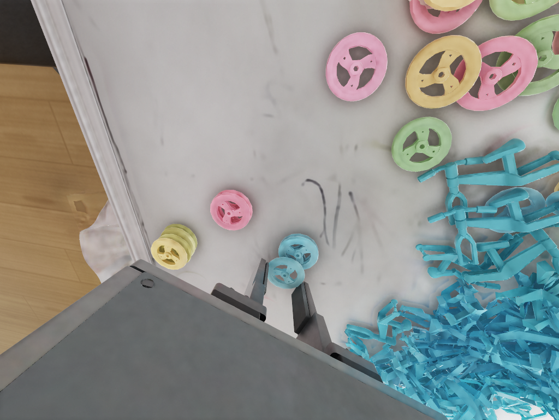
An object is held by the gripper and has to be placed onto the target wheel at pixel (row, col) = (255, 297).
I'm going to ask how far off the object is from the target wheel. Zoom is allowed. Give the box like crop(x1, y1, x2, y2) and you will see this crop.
crop(230, 220, 330, 320)
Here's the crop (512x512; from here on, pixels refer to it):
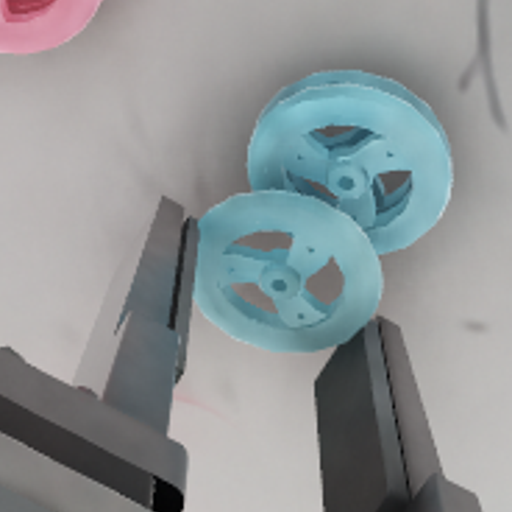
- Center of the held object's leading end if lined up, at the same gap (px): (345, 189)
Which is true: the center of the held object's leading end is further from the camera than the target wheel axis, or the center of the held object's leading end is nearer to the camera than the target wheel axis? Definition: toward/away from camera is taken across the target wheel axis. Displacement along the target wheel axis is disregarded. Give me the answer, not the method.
Further
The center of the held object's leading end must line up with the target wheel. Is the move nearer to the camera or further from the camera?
Nearer
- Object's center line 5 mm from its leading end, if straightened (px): (278, 285)
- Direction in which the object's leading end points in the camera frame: [0.17, -0.47, 0.87]
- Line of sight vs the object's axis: 44°
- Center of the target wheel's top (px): (346, 183)
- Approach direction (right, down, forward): [0.18, -0.46, 0.87]
